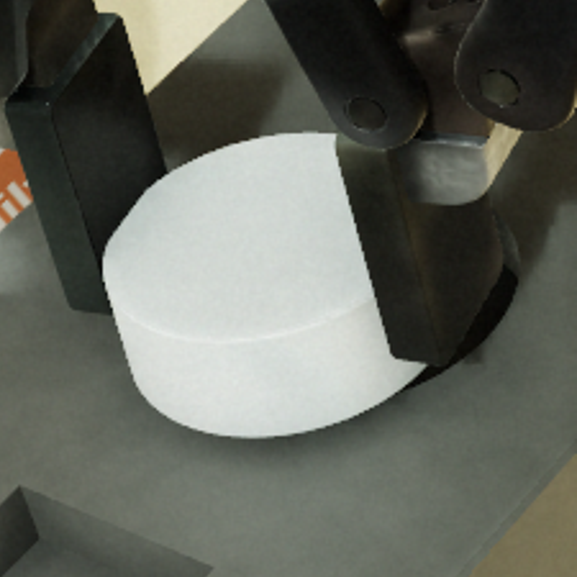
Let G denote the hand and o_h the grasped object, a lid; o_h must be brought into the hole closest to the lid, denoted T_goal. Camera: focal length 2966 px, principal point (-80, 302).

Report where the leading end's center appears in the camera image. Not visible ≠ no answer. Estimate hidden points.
(290, 328)
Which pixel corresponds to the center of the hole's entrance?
(343, 288)
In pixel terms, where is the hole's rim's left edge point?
(174, 334)
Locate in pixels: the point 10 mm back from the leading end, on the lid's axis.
(274, 270)
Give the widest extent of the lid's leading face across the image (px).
330
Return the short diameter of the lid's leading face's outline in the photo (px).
201
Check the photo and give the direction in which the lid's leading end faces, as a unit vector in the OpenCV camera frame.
[0.28, 0.76, 0.58]
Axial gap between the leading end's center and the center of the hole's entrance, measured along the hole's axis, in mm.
1.6 mm
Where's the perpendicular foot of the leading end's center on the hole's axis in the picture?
(341, 279)
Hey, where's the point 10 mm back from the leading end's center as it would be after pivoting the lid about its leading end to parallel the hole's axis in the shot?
(274, 272)
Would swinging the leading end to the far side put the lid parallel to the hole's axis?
Yes
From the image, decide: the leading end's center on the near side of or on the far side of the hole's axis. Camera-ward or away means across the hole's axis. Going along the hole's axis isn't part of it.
Near side
